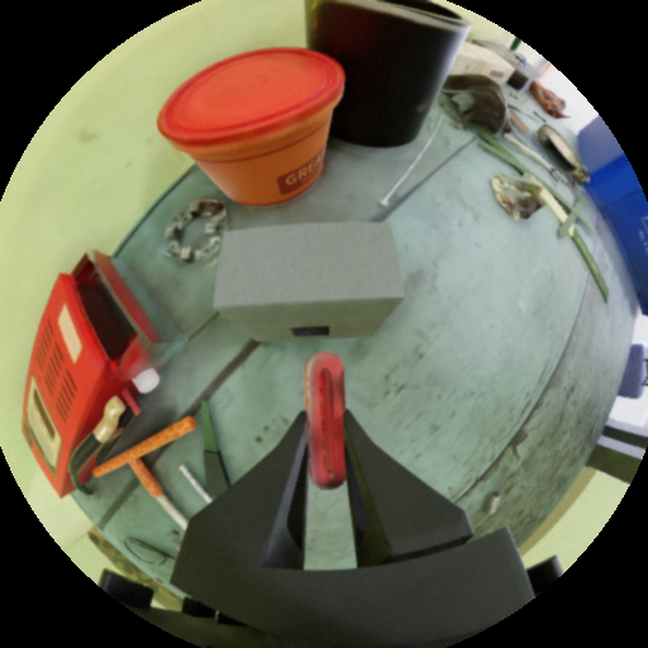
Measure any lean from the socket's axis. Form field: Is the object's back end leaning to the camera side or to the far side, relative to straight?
The back end leans 5° to the far side.
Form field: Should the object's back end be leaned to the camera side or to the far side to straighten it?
The back end should be leaned 5° to the camera side.
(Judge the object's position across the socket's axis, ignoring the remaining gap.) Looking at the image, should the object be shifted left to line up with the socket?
Yes
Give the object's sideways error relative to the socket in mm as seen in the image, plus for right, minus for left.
+4.8 mm
